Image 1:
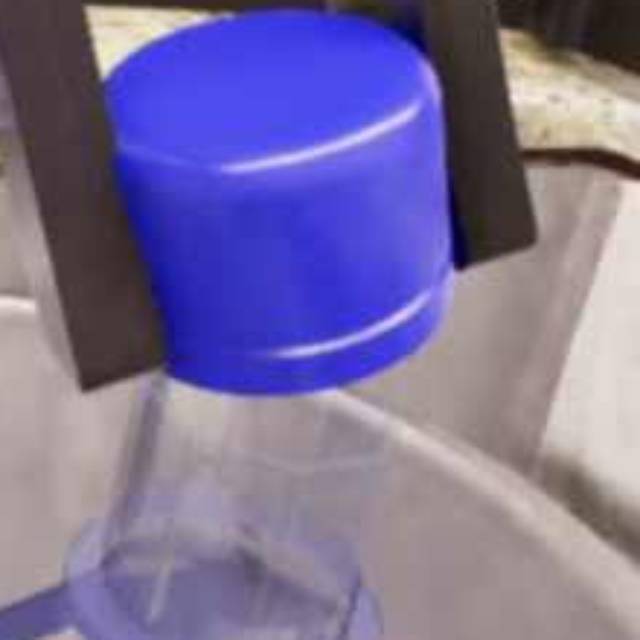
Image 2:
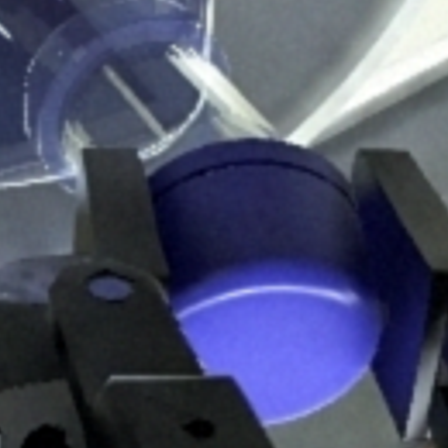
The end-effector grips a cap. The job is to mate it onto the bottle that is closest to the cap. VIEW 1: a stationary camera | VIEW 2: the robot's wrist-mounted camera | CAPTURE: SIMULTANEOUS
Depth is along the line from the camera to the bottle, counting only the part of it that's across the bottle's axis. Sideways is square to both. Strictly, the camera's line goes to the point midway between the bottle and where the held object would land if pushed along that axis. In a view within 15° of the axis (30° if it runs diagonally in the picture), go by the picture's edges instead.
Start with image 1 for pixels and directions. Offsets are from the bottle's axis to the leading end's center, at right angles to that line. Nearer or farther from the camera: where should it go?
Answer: nearer

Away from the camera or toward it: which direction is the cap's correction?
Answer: Toward the camera.

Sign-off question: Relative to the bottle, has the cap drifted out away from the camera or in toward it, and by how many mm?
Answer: Out away from the camera, 1.3 mm

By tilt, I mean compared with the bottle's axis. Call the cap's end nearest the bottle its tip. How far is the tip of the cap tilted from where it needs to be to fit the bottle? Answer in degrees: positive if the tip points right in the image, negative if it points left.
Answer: +16°

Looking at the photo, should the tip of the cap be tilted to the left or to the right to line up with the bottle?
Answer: To the left.

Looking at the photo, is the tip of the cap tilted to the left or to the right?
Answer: To the right.

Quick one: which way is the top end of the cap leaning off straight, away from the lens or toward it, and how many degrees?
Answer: Toward the lens, 16°

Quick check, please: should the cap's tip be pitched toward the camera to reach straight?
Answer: Yes

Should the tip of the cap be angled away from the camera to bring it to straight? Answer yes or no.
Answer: no

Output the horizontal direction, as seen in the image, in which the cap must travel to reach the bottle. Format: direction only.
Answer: right

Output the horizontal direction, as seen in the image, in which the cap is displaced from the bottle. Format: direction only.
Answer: left

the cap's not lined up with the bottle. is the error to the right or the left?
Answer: to the left
